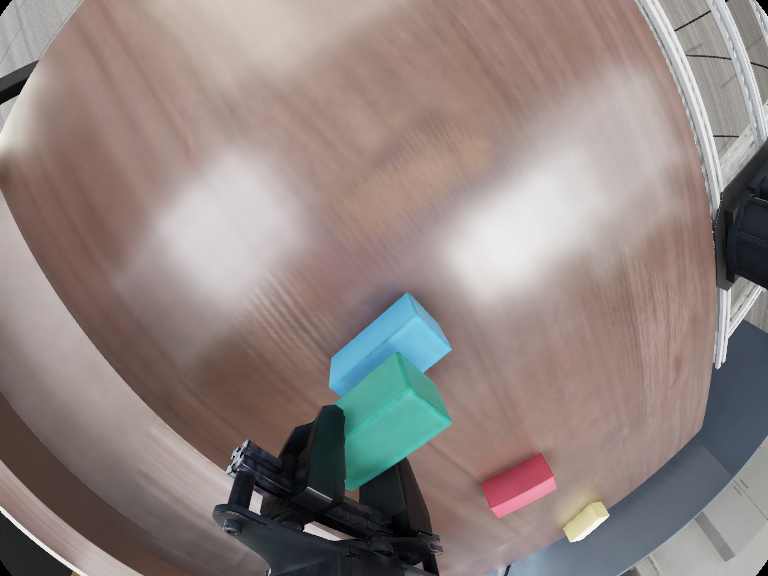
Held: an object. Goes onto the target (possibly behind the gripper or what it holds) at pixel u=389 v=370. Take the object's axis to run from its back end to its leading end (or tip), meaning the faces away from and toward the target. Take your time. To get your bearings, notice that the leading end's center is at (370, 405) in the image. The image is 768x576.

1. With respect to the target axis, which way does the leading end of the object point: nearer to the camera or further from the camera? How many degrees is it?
1° further
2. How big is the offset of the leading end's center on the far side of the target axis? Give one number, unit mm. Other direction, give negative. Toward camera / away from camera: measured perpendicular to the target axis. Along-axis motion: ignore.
10.4
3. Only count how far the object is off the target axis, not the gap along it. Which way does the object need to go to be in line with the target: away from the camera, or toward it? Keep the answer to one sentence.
It needs to go toward the camera.
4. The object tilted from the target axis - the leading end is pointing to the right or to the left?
Left
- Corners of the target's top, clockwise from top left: (326, 387), (417, 312), (453, 349), (366, 416)
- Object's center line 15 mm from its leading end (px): (373, 426)
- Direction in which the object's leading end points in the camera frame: [-0.13, -0.33, 0.94]
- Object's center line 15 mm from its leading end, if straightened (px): (372, 427)
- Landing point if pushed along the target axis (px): (369, 389)
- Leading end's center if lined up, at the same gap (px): (392, 386)
